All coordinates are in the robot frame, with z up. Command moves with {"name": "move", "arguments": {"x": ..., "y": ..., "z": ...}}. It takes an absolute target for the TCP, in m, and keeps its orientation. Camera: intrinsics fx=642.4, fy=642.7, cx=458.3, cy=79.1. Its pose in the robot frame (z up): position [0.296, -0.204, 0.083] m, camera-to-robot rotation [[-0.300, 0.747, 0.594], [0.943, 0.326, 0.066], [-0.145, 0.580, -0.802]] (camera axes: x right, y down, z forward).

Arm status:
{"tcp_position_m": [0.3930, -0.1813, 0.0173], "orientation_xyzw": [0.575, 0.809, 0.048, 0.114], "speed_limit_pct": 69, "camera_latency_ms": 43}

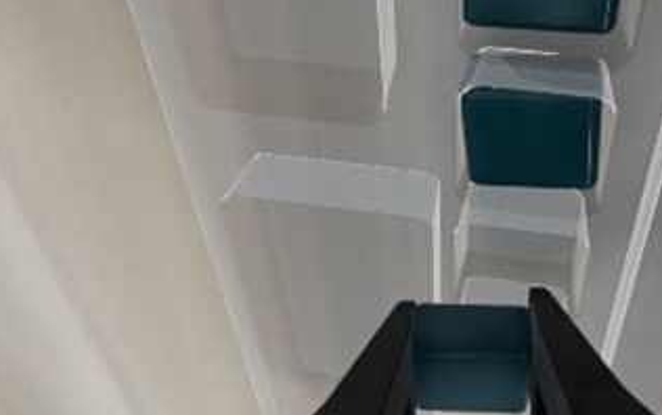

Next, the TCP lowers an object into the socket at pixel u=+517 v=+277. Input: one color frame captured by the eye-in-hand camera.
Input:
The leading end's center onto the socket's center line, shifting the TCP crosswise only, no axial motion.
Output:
{"name": "move", "arguments": {"x": 0.3793, "y": -0.1781, "z": 0.0173}}
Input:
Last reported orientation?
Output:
[0.575, 0.809, 0.048, 0.114]
